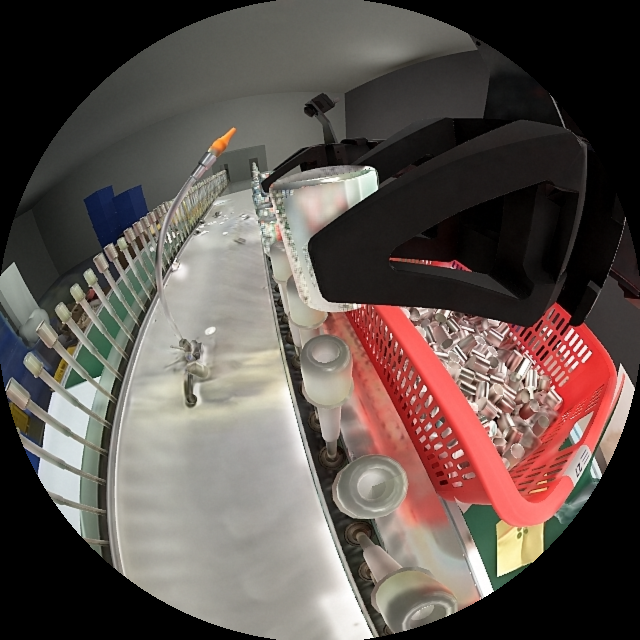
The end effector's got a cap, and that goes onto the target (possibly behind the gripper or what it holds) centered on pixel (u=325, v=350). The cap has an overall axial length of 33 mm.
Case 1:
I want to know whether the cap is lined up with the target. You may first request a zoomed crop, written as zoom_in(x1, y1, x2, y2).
zoom_in(130, 130, 490, 490)
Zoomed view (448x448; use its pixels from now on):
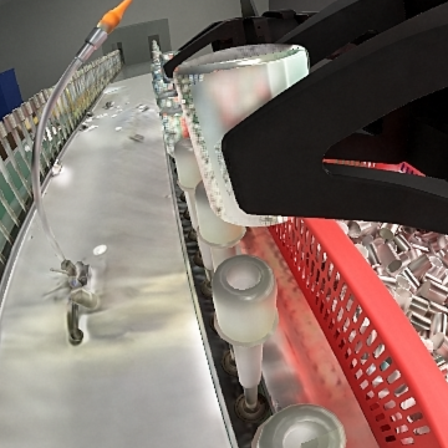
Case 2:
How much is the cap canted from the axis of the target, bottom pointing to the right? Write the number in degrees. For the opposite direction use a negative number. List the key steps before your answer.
Bottom at (262, 191)
30 mm back along its center line: (240, 63)
If it were straight, that would be at (262, 62)
The difference has a component of 22.2 px to the left
At about 5.35 px/mm, that's 22.2 / 5.35 = 4.1 mm
Its rear end leans asin(4.1 / 30) = 8° that way, so its bottom points to the right
Answer: +8
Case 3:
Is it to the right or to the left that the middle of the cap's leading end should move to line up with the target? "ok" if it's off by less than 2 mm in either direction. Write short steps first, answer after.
Bottom at (262, 191), target at (243, 274)
Gap along the axis ≈ 27.4 mm
Pushed straight on, it lands at (260, 266)
Its miss has a component of 17.0 px to the right
Scale that way ≈ 3.32 px/mm
Offset = 17.0 / 3.32 = 5.1 mm
Answer: left
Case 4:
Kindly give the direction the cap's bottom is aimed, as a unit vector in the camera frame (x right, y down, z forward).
[0.18, 0.73, 0.66]
